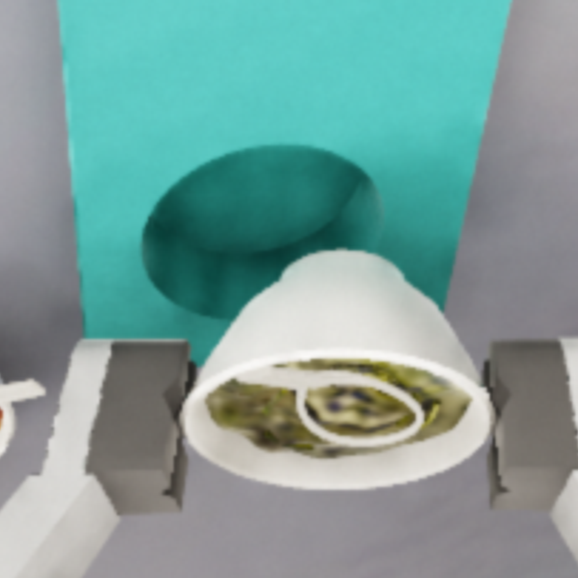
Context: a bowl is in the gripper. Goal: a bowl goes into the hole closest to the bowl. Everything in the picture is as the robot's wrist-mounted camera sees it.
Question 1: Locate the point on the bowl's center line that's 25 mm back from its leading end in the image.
(338, 455)
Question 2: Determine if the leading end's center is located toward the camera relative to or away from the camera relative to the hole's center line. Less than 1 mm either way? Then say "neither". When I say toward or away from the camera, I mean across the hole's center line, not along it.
Toward
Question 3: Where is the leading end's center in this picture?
(342, 284)
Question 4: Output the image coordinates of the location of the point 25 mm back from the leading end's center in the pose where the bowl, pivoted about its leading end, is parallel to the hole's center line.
(377, 435)
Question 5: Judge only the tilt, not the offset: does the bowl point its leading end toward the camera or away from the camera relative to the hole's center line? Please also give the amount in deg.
Toward, 8 deg
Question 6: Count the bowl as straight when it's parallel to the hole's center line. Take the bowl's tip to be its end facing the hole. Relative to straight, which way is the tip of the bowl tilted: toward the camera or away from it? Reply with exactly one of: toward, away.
toward
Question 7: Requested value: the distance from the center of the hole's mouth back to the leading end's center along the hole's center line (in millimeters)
18.0 mm
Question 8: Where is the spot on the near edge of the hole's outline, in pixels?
(247, 148)
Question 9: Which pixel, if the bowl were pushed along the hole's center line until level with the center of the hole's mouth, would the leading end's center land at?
(323, 202)
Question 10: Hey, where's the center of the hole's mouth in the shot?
(266, 237)
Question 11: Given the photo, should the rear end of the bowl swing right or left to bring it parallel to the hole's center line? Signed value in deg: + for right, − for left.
13
